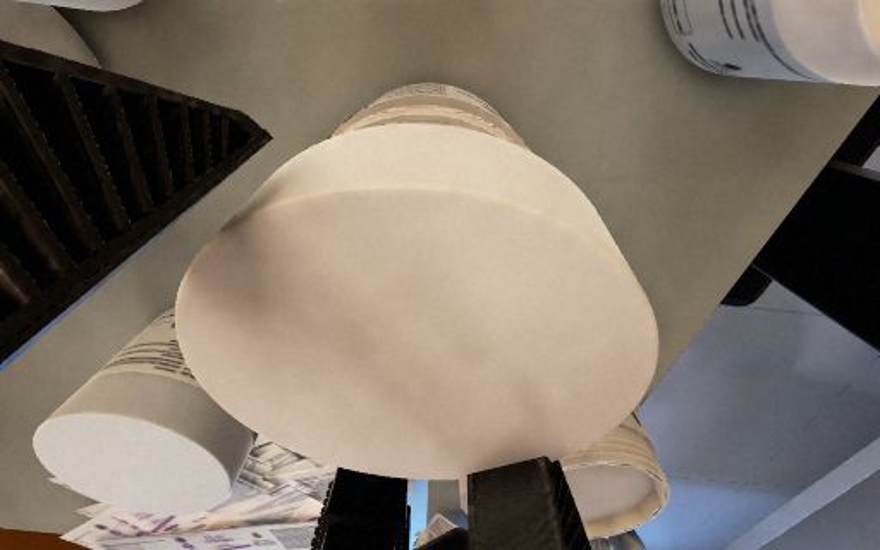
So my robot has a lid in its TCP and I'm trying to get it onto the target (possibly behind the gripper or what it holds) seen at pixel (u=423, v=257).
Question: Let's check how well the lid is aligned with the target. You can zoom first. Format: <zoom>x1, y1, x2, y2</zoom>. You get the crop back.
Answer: <zoom>140, 50, 640, 550</zoom>
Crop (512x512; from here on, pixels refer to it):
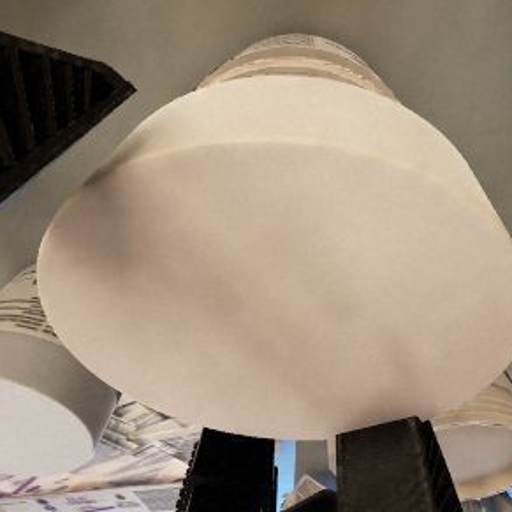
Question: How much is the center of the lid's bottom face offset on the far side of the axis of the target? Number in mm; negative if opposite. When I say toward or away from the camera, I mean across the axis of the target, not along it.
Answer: -1.2
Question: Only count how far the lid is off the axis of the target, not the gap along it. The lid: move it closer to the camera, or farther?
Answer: Farther
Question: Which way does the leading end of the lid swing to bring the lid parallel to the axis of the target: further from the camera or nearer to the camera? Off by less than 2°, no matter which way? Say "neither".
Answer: further
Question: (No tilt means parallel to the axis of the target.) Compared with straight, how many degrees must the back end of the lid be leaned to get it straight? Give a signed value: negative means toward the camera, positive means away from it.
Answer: -8°
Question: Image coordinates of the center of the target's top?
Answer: [291, 212]
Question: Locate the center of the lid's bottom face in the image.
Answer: [292, 265]
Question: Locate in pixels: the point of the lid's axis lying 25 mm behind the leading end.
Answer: [283, 345]
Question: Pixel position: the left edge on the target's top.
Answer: [154, 200]
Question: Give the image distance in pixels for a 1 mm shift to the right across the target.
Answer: 2.8
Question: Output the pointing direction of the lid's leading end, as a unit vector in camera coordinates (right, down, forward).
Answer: [0.04, -0.64, 0.77]
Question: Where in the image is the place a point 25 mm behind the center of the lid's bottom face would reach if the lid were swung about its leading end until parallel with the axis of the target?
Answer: [286, 335]
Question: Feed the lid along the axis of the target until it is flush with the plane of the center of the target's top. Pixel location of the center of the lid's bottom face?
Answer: [296, 209]
